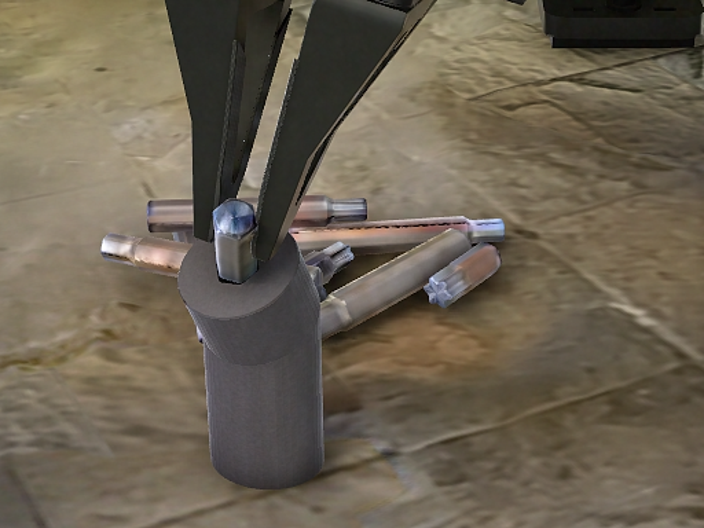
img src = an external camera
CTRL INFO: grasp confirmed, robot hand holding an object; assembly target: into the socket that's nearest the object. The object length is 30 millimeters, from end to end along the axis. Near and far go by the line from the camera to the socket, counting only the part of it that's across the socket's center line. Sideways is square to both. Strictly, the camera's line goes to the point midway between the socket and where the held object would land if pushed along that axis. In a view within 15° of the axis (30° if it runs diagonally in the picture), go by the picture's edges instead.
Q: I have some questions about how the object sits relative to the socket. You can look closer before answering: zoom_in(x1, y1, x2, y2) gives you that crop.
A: zoom_in(120, 150, 300, 330)
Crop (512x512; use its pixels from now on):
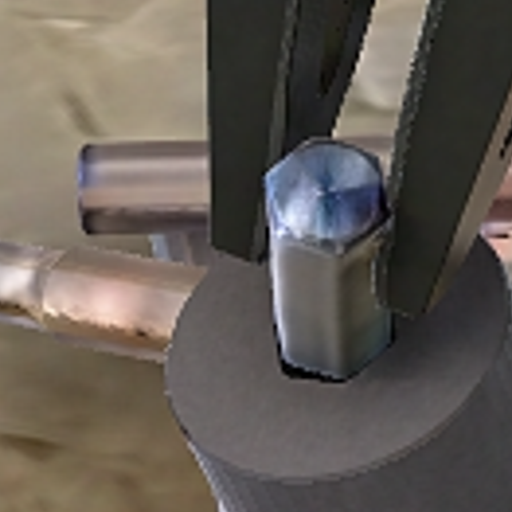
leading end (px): [332, 326]
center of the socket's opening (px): [335, 332]
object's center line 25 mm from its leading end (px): [328, 214]
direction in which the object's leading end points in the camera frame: [-0.05, 0.38, 0.92]
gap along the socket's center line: 1.9 mm
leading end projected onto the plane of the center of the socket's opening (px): [339, 339]
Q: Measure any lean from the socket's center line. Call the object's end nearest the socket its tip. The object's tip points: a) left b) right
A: a
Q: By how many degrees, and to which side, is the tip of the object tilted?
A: 9° to the left
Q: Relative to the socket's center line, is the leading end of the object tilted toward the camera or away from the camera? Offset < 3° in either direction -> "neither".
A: away
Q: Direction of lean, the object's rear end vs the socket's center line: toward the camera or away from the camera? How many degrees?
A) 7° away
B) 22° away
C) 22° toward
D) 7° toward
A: C
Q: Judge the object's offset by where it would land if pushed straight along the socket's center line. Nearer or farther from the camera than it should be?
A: nearer
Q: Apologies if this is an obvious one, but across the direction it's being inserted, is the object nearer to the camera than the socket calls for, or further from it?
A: nearer
